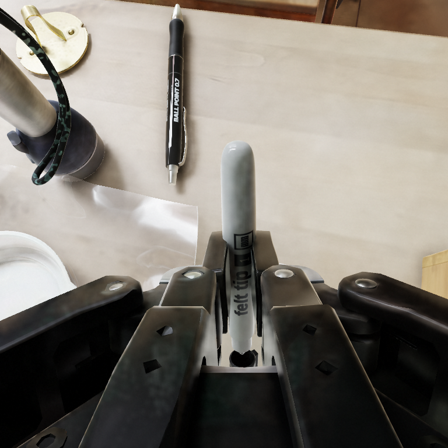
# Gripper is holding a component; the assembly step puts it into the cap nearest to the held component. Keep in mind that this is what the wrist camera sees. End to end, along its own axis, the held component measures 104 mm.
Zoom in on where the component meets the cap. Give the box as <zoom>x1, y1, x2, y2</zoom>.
<zoom>190, 290, 290, 390</zoom>
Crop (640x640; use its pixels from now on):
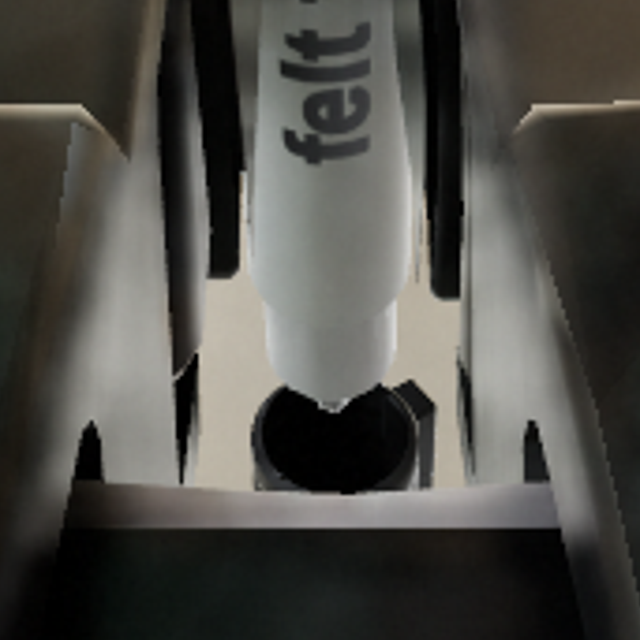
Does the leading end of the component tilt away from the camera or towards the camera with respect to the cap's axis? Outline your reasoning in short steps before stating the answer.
Leading end at (332, 402)
30 mm back along its center line: (326, 134)
If it were straight, that would be at (329, 93)
The difference has a component of 38.5 px towards the camera
At about 10.65 px/mm, that's 38.5 / 10.65 = 3.6 mm
Its tail end leans asin(3.6 / 30) = 7° that way, so its leading end points away from the camera
=> Away
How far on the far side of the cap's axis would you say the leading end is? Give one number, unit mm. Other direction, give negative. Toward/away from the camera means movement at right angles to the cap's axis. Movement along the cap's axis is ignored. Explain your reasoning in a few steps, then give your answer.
Leading end at (332, 402), cap at (335, 432)
Gap along the axis ≈ 3.2 mm
Pushed straight in, it lands at (332, 432)
Its miss has a component of 0.3 px towards the camera
Scale that way ≈ 11.18 px/mm
Offset = 0.3 / 11.18 = 0.0 mm
=> 0.0
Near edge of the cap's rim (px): (335, 495)
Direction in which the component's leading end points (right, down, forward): [0.04, 0.80, 0.59]
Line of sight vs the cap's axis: 39°
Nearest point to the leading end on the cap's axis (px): (334, 402)
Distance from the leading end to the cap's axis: 0.2 mm
